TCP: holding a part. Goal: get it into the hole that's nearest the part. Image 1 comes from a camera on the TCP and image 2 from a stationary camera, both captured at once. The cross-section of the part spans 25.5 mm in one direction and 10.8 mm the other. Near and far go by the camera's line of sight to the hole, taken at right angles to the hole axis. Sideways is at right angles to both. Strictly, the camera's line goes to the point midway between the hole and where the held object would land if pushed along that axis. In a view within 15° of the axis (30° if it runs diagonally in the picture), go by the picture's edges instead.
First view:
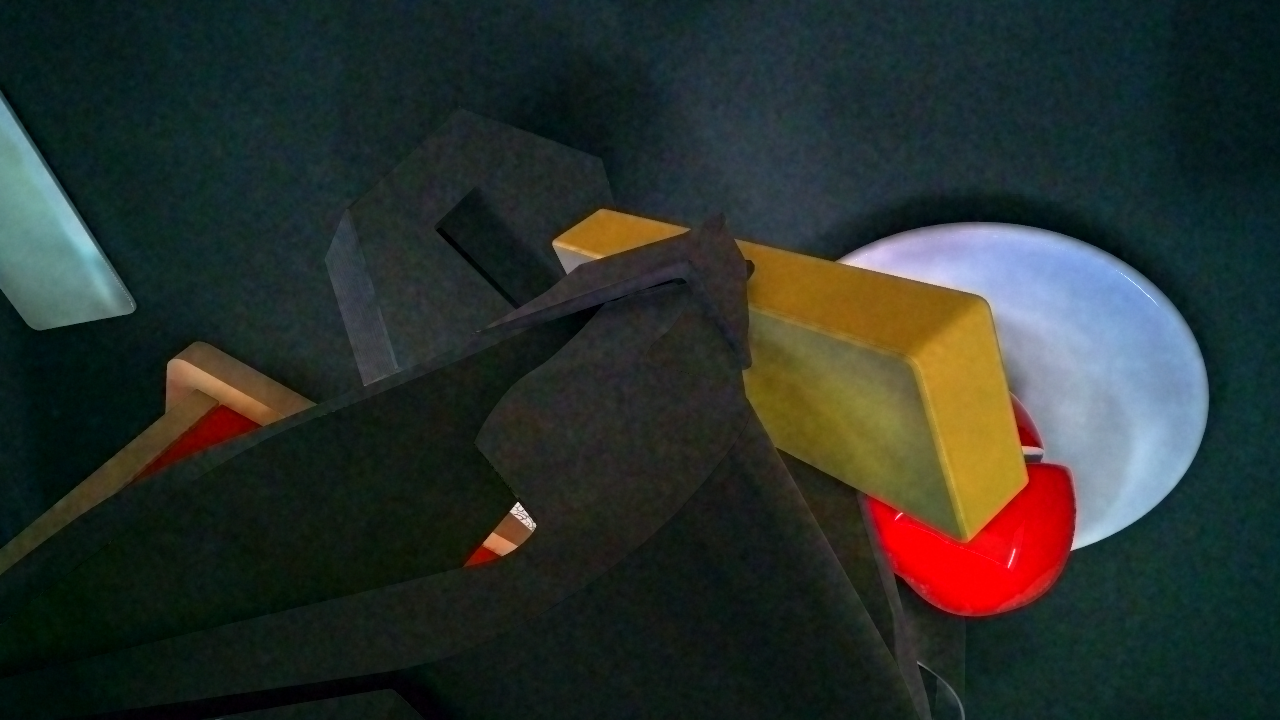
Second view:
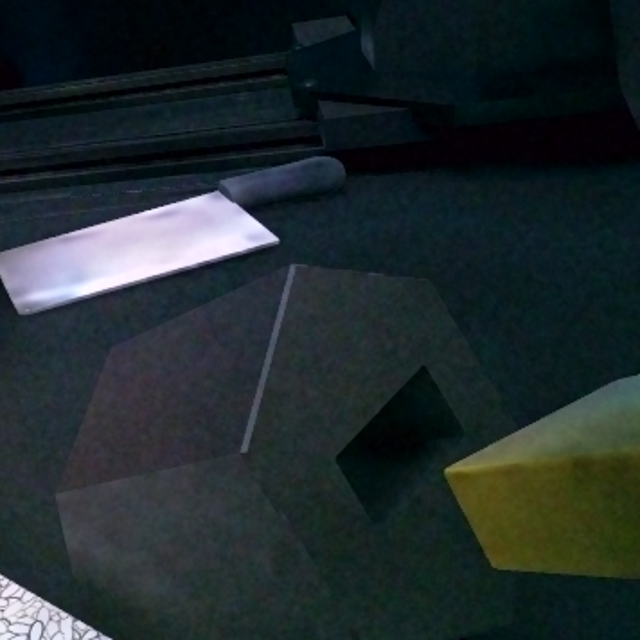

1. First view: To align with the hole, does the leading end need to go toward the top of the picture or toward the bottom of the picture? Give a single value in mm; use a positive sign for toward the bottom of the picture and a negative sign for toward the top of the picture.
-13.7

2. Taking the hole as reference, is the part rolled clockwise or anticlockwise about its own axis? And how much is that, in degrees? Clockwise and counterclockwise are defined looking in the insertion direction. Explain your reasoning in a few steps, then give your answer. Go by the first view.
Across its leading end, its midline runs from (580, 303) to (629, 269)
Matched to the hole, that would run from (583, 308) to (626, 265)
So it's rolled about 11° clockwise
Answer: clockwise, 11°

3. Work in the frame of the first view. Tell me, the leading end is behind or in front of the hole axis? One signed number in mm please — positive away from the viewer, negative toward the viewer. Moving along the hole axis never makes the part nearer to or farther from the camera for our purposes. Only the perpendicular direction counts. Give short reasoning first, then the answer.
The first view: leading end at (605, 286), hole at (505, 256)
The second view: leading end at (555, 470), hole at (404, 445)
Let g be the gap along the axis, d the offset away from the first view's camera, and s the offset downward in the first view
s ≈ 13.7 mm
In the first view it looks 10.7 mm out along the axis: 0.34 g + 0.94 d - 0.11 s = 10.7
In the second view it looks 13.9 mm out along the axis: 0.8 g + 0.09 d - 0.59 s = 13.9
Solving: g = 27.1 mm, d = 3.2 mm
Answer: 3.2

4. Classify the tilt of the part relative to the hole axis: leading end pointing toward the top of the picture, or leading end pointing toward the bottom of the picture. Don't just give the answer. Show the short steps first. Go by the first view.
Leading end at (605, 286)
50 mm back along its center line: (800, 361)
If it were straight, that would be at (763, 217)
The difference has a component of 145.9 px toward the bottom of the picture
At about 8.09 px/mm, that's 145.9 / 8.09 = 18.0 mm
Its rear end leans asin(18.0 / 50) = 21° that way, so its leading end points toward the top of the picture
Answer: up
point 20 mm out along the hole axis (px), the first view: (536, 234)
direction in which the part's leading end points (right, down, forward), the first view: [-0.52, -0.26, 0.81]
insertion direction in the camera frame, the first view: [-0.41, 0.09, 0.91]
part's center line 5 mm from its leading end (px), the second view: (591, 466)
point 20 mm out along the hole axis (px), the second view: (539, 420)
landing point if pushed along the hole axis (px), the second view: (354, 496)
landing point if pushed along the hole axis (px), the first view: (554, 309)
